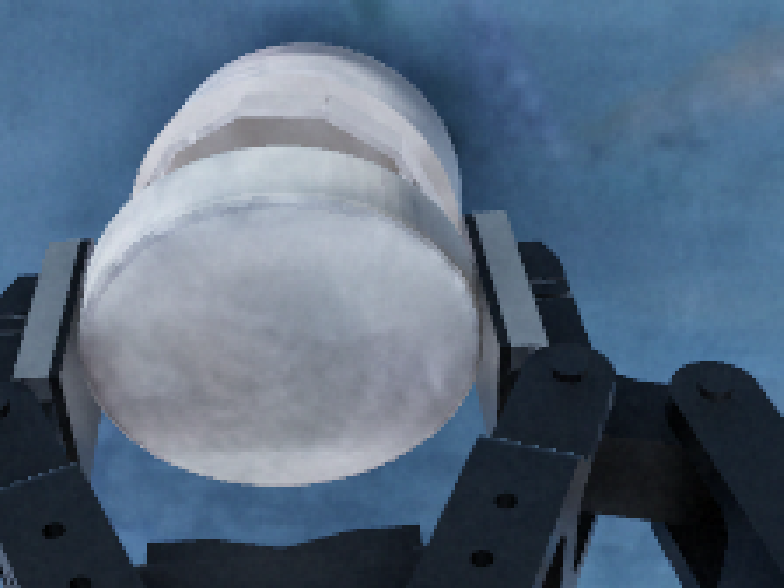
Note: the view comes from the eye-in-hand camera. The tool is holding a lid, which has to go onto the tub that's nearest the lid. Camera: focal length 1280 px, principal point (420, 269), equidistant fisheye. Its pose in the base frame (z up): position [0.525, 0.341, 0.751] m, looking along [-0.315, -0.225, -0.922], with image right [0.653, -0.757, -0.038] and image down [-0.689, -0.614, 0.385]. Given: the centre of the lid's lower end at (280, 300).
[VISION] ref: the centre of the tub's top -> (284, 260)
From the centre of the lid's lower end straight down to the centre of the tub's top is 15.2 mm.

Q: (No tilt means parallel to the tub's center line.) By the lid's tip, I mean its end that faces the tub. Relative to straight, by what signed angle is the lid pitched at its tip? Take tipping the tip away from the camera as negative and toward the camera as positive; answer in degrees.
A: +15°

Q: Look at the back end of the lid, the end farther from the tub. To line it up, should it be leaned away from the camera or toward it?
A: Toward it

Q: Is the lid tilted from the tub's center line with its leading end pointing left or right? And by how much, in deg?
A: 14° left

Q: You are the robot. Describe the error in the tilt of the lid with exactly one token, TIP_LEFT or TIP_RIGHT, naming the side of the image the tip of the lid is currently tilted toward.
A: TIP_LEFT

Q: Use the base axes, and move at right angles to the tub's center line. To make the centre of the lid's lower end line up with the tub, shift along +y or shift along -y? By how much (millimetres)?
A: 1.3 mm +y

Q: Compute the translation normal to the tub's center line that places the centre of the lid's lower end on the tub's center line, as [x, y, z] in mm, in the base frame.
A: [-0.7, 1.3, 0.0]

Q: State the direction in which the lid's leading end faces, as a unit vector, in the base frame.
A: [0.15, 0.31, -0.94]

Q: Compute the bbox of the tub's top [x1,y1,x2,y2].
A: [129, 106, 443, 400]

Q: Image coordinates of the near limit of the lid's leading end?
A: (347, 149)

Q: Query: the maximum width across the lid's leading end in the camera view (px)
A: 388

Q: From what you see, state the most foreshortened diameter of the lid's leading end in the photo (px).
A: 288

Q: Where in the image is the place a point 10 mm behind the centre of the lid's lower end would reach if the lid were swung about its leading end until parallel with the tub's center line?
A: (270, 329)

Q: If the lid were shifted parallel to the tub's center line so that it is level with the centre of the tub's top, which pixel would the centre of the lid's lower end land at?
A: (293, 262)
